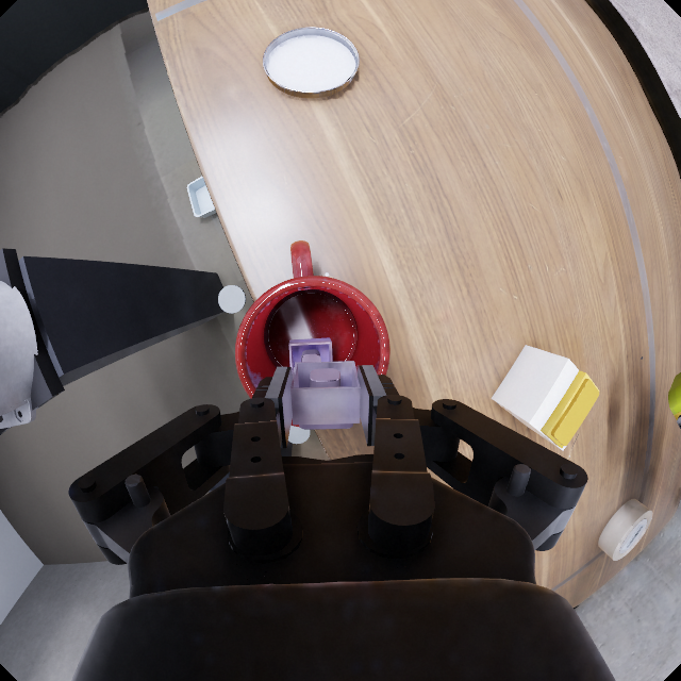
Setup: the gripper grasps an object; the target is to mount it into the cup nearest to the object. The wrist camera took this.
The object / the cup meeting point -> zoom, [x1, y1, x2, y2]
[200, 200, 470, 470]
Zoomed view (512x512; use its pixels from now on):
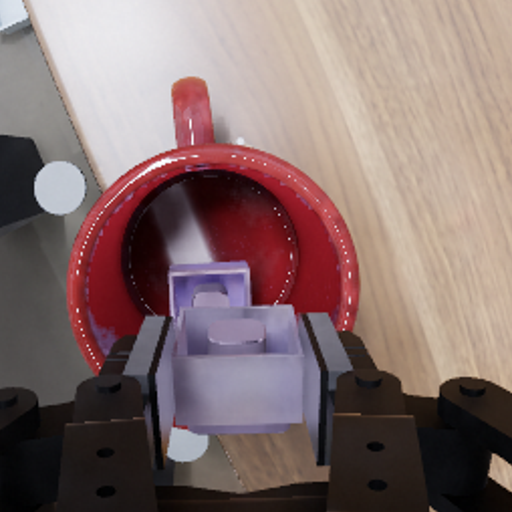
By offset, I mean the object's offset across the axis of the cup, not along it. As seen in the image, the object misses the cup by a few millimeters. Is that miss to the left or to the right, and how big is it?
To the right, 6.0 mm
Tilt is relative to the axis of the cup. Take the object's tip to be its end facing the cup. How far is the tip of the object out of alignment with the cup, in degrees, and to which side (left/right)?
3 degrees, right
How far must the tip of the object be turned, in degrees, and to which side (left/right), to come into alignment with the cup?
3 degrees, left
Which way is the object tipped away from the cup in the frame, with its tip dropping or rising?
rising
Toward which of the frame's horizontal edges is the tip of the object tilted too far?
Toward the top edge
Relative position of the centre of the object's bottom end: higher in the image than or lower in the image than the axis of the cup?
Lower
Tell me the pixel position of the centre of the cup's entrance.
(214, 295)
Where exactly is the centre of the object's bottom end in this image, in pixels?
(237, 336)
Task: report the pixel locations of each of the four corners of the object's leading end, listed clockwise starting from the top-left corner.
(180, 307), (292, 304), (291, 364), (183, 367)
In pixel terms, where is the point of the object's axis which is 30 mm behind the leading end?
(238, 388)
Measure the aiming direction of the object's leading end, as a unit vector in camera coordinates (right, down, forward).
[-0.05, -0.31, 0.95]
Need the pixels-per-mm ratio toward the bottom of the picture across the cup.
3.2
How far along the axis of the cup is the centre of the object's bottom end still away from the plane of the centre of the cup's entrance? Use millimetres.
Unclear when looking along the axis: roughly 6 to 26 mm. A look from the side would help.
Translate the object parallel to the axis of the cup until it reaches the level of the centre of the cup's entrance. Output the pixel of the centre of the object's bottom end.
(234, 323)
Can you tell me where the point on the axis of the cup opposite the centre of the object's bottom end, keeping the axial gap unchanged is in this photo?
(215, 307)
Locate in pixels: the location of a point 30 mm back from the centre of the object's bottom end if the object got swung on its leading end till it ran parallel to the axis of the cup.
(244, 371)
